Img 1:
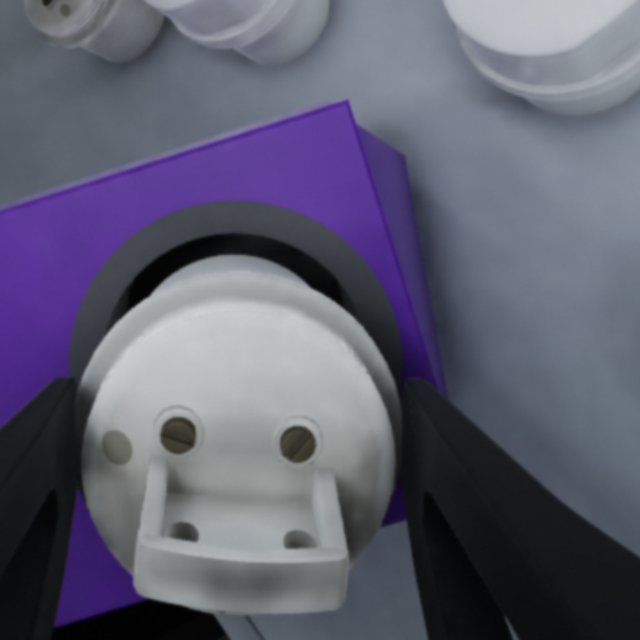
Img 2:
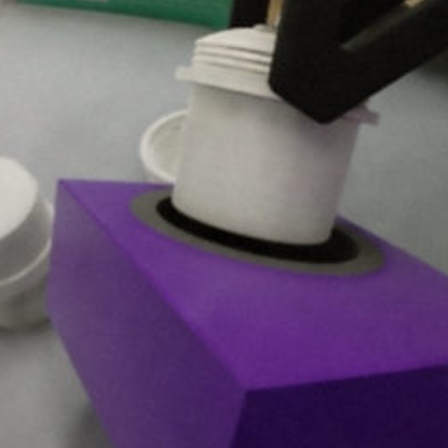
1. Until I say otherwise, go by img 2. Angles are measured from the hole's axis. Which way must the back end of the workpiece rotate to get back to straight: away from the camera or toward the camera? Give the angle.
Toward the camera, 1.6°

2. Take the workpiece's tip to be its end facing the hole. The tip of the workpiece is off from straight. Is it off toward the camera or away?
toward

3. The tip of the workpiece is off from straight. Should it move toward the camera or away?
away

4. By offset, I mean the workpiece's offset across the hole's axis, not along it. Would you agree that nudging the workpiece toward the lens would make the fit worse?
Yes

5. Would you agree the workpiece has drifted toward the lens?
Yes

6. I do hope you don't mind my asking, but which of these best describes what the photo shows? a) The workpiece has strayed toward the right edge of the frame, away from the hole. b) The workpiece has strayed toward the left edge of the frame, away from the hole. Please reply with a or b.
b

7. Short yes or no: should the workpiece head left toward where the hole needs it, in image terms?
No

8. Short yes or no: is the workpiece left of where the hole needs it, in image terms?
Yes
